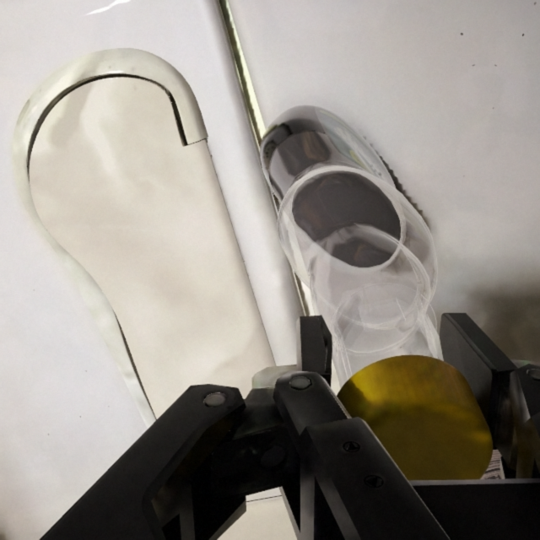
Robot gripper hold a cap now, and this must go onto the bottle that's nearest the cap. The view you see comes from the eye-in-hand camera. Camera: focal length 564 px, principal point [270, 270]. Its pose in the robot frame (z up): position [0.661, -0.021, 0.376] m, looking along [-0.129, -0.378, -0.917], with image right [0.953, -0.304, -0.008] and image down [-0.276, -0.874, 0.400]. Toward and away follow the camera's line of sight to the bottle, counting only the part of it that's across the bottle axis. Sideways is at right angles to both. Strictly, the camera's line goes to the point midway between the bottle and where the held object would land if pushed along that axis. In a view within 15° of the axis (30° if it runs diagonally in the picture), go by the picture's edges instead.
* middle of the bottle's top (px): [393, 364]
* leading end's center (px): [401, 409]
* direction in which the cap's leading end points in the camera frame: [-0.01, -0.48, 0.87]
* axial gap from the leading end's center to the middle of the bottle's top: 19.5 mm
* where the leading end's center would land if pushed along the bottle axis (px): [387, 366]
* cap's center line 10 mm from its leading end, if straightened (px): [410, 436]
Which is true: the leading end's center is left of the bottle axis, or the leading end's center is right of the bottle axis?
left
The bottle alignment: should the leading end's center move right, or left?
right
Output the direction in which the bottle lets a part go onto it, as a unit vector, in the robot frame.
[0.00, 0.00, -1.00]
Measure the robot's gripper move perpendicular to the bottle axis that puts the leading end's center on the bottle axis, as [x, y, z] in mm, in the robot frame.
[1.8, -0.1, 0.0]
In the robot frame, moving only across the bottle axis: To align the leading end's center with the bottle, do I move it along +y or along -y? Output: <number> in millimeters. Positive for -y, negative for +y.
0.1
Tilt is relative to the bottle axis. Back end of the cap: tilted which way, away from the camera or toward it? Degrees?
Away from the camera, 5°
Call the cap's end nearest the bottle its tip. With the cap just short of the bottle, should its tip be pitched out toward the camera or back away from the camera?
Back away from the camera
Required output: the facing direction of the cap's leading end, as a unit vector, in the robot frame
[0.01, 0.10, -1.00]
